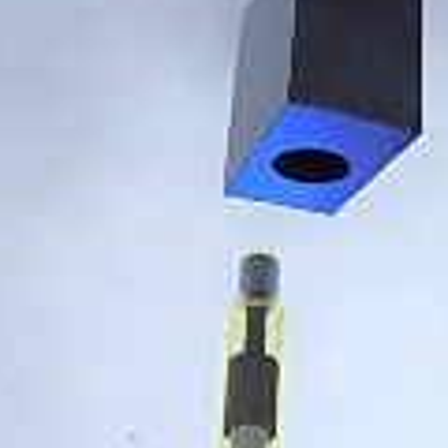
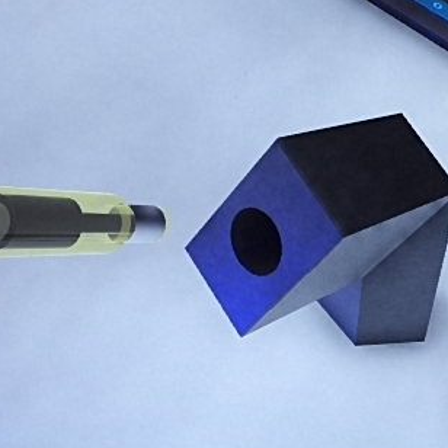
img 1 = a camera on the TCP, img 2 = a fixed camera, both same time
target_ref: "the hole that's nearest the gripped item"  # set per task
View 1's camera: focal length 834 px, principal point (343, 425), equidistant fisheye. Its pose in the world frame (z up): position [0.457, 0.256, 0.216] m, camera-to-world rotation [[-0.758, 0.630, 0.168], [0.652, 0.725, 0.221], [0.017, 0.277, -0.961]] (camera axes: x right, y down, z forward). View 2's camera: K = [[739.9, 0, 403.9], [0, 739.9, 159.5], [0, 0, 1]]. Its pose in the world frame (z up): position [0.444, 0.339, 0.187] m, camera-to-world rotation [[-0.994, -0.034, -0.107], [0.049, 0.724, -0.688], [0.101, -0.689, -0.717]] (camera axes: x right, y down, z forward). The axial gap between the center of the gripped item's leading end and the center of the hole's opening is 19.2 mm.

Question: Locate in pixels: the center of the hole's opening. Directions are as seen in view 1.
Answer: (311, 166)
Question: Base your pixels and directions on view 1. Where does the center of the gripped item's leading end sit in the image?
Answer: (260, 258)
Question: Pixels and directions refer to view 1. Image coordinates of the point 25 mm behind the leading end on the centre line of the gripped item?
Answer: (251, 396)
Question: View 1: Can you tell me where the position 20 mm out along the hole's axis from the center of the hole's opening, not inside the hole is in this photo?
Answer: (304, 275)
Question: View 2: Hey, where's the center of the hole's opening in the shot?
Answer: (255, 241)
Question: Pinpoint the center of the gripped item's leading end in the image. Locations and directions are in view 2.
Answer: (156, 224)
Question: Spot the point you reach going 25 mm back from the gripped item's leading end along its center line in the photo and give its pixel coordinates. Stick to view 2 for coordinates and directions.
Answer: (34, 222)
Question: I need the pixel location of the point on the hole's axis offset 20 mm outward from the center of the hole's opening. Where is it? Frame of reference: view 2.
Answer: (172, 271)
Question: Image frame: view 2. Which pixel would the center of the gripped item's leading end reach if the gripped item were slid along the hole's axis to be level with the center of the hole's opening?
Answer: (238, 201)
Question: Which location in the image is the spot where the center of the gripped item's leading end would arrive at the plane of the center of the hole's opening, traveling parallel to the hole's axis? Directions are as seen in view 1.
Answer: (268, 152)
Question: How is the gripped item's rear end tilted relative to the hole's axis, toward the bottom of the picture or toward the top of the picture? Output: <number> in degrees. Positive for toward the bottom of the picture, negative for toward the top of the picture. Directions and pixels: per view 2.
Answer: -11
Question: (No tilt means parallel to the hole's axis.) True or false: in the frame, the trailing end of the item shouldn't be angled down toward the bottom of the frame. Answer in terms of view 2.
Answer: False
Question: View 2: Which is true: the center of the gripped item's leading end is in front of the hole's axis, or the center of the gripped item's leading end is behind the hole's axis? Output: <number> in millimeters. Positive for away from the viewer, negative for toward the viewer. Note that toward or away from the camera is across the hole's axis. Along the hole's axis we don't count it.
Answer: +1.2
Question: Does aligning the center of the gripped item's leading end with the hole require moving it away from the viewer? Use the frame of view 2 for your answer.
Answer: no
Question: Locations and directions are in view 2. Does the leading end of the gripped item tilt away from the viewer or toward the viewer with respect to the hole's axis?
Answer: away
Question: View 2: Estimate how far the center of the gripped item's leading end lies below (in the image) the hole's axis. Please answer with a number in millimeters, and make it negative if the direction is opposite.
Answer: -8.5
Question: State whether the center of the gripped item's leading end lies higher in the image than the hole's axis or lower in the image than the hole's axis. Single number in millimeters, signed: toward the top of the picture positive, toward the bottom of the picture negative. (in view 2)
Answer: +8.5
